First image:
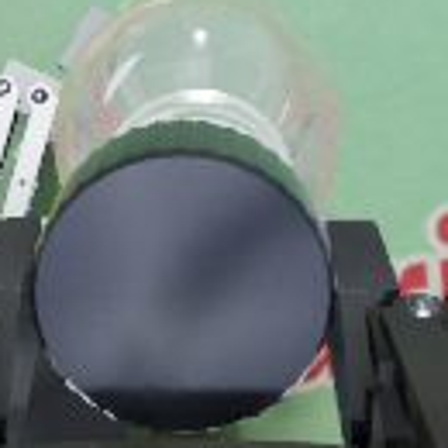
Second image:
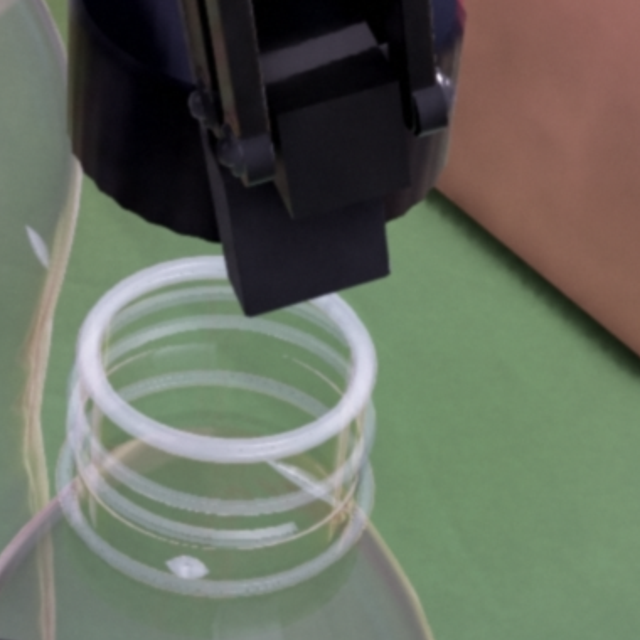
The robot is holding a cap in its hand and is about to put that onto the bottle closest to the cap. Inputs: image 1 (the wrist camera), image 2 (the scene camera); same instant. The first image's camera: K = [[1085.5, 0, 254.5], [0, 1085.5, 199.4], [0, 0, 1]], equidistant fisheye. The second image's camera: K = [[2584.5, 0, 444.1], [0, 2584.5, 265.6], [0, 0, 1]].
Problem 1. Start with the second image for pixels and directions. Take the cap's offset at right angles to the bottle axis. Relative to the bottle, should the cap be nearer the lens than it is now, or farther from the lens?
Nearer
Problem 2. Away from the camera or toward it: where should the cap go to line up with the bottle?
Toward it
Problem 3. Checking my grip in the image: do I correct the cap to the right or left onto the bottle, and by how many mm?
Left, 1.3 mm
